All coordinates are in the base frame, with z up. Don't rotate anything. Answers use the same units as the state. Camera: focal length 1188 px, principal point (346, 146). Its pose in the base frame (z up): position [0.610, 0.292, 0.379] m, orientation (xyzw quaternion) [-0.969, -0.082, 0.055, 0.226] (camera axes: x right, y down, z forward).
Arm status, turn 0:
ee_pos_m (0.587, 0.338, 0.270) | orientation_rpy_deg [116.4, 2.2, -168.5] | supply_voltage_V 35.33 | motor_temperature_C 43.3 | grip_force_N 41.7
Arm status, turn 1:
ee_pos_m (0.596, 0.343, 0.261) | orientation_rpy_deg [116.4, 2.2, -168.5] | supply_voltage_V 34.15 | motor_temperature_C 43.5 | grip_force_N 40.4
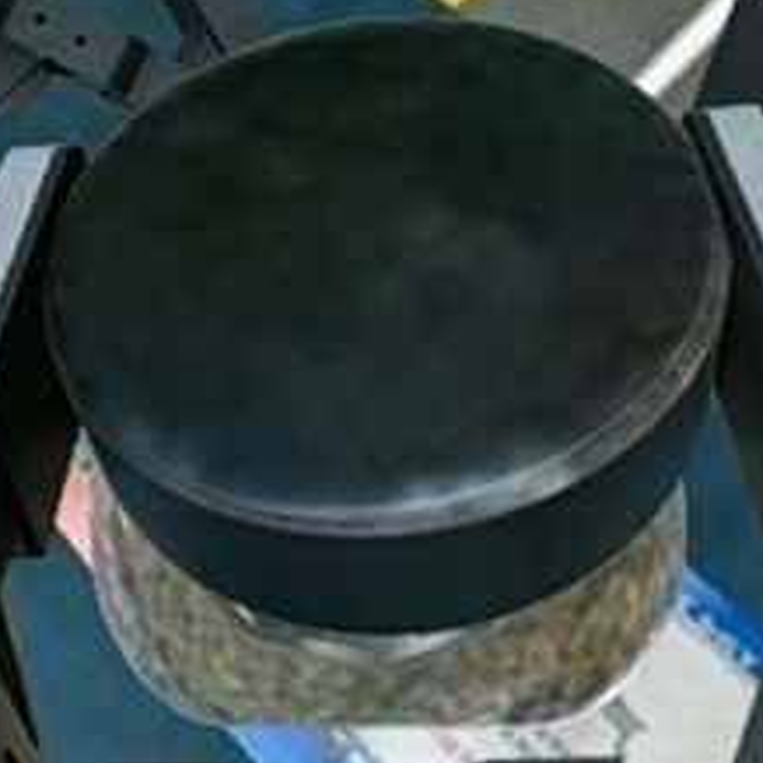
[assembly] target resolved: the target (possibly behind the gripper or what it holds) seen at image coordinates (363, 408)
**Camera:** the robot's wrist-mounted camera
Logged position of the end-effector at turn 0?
(0.587, 0.338, 0.270)
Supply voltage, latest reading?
34.15 V
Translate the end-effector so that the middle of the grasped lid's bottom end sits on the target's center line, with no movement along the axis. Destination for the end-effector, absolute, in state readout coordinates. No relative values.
(0.592, 0.341, 0.261)
